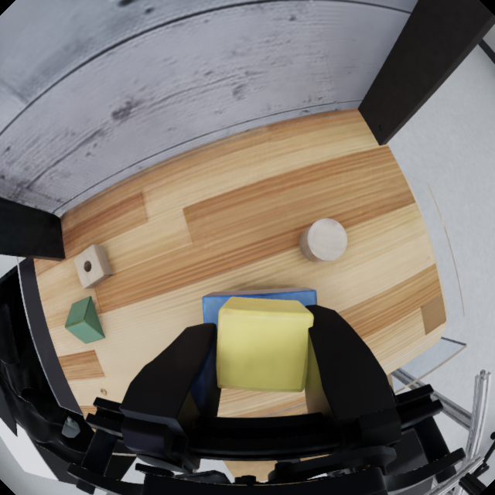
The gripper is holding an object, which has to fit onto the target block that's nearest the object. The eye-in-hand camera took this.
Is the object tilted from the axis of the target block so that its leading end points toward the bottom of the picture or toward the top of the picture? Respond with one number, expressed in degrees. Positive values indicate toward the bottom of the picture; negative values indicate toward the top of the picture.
-1
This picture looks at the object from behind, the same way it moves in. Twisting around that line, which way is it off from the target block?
Clockwise.
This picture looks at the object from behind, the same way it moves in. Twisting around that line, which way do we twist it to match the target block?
Counterclockwise.
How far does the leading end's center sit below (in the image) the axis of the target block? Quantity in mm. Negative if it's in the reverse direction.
0.4
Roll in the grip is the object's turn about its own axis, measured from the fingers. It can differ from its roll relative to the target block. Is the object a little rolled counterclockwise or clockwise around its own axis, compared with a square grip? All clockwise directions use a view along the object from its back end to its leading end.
Clockwise
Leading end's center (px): (262, 330)
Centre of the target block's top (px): (260, 321)
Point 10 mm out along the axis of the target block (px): (261, 325)
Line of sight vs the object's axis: 16 deg
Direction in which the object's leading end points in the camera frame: [0.05, 0.08, 1.00]
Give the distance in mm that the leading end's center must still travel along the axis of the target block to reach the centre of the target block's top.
Can't tell exactly from nearly end-on: probably 13 to 26 mm. A look from the side would help.
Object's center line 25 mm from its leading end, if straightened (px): (264, 349)
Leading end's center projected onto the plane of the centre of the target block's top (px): (261, 321)
